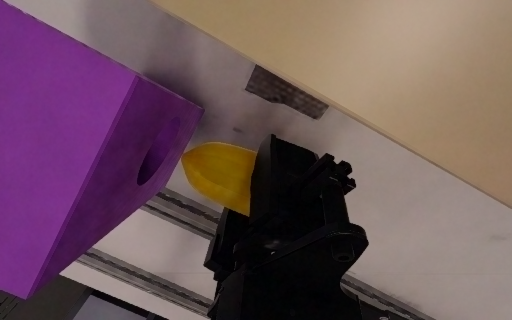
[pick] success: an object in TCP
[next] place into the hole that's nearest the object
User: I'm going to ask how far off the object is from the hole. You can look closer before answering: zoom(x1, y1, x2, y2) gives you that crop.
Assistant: zoom(100, 50, 270, 220)
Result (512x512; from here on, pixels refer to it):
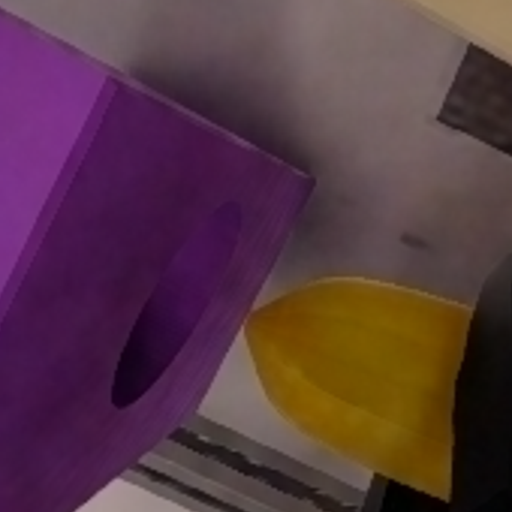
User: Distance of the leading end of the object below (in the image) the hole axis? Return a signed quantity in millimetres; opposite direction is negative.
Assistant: -2.0
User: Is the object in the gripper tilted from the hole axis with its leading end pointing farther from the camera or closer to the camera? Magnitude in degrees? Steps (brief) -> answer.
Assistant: If it were straight, the object would be seen about 82° from end-on
It's seen about 92° from end-on
Its tail end leans 92 - 82 = 10° farther from the camera, so its leading end points closer to the camera
Answer: 10° closer
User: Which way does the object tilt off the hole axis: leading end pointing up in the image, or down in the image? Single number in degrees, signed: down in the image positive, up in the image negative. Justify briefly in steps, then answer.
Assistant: Leading end at [245, 321]
30 mm back along its center line: [421, 387]
If it were straight, that would be at [417, 411]
The difference has a component of 23.8 px up in the image
At about 6.19 px/mm, that's 23.8 / 6.19 = 3.8 mm
Its tail end leans asin(3.8 / 30) = 7° that way, so its leading end points down in the image
Answer: 7
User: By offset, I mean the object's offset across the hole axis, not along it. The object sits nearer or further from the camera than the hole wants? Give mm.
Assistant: Further, 3.1 mm.
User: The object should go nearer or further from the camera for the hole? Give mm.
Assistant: Nearer, 3.1 mm.
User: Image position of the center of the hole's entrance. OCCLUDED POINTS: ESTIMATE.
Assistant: [182, 303]
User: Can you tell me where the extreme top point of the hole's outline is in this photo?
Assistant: [240, 203]
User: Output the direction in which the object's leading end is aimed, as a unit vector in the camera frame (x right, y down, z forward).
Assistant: [-0.88, -0.36, -0.32]
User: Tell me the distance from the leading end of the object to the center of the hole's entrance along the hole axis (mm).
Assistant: 8.7
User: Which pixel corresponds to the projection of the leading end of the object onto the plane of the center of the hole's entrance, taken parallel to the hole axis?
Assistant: [193, 294]
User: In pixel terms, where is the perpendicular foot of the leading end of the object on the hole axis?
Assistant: [236, 331]
